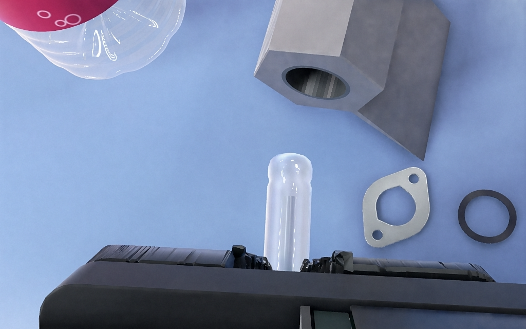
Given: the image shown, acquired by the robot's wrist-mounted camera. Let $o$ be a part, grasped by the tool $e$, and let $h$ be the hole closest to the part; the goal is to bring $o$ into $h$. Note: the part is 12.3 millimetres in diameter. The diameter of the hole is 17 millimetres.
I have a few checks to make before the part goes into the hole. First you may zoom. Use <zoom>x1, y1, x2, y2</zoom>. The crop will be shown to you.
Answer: <zoom>180, 0, 480, 300</zoom>
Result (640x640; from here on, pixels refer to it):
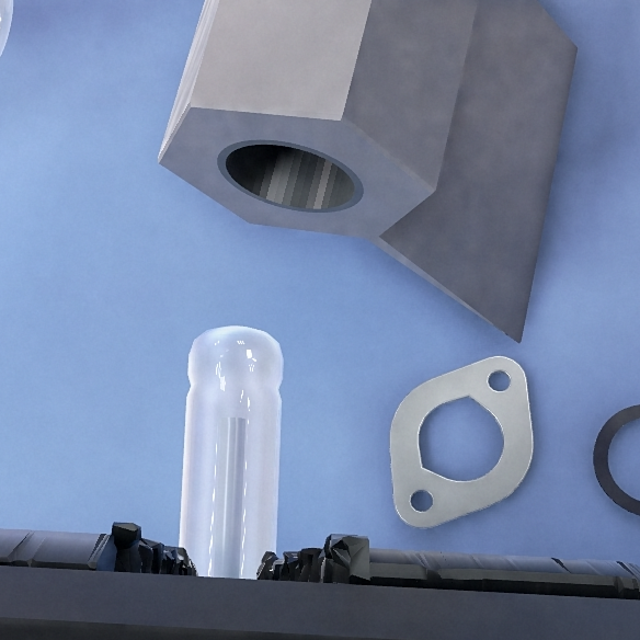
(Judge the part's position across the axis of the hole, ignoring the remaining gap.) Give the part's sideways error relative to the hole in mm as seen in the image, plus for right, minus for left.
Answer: -2 mm
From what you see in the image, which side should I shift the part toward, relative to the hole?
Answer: The right
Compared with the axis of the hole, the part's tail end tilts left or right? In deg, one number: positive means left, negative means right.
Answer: -12
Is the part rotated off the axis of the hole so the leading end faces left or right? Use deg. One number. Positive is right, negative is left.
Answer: -12
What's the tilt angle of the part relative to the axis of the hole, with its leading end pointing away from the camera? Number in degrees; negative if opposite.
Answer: -6
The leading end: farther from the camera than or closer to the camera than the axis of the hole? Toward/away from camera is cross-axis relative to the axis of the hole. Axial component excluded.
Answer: Farther
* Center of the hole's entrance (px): [289, 178]
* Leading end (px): [237, 327]
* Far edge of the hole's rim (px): [282, 204]
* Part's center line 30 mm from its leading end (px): [227, 560]
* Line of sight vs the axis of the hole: 65°
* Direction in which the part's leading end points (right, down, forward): [0.05, -0.98, 0.17]
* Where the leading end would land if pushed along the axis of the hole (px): [271, 199]
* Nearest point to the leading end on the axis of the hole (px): [254, 312]
